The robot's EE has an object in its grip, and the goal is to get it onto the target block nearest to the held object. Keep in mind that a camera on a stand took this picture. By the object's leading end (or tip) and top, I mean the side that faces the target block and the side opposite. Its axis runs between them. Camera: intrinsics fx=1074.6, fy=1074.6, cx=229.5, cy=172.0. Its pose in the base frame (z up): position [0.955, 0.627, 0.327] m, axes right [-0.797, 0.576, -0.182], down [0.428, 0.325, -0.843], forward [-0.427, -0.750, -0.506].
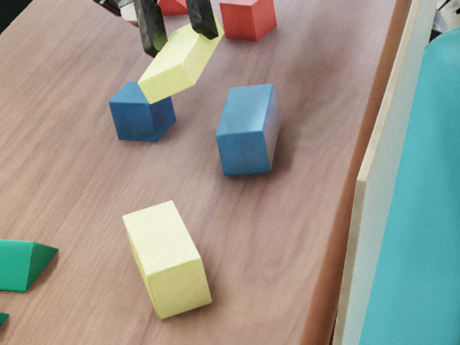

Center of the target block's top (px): (245, 108)
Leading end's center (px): (189, 67)
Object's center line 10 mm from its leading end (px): (181, 52)
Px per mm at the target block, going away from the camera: 0.8
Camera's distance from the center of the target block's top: 65.1 cm
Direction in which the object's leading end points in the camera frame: [0.46, 0.83, 0.32]
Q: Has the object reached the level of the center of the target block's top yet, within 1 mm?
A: No
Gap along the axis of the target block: 35.6 mm
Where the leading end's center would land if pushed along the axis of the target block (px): (201, 119)
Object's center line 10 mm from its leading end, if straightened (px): (185, 51)
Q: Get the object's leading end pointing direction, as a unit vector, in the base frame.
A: [-0.14, 0.30, -0.94]
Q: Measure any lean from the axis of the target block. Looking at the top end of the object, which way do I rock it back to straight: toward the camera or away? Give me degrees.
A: Toward the camera, 11°
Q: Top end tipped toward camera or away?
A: away
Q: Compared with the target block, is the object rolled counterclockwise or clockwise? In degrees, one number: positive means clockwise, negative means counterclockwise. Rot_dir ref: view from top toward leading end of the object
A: 0
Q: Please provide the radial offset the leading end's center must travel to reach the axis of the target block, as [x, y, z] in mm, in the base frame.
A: [-25.3, 11.2, 0.0]
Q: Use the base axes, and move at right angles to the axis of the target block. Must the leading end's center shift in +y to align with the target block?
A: Yes
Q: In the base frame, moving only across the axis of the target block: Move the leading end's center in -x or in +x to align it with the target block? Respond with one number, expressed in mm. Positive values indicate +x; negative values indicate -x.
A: -25.3
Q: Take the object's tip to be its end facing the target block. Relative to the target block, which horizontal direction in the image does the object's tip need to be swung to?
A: Left
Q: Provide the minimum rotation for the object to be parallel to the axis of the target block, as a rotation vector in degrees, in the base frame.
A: [-17, -8, 0]
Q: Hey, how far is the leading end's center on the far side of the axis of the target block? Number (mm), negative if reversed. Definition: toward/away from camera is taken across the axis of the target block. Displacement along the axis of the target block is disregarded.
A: -2.9
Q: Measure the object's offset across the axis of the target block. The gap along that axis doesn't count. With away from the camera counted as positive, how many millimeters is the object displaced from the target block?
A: -2.9 mm
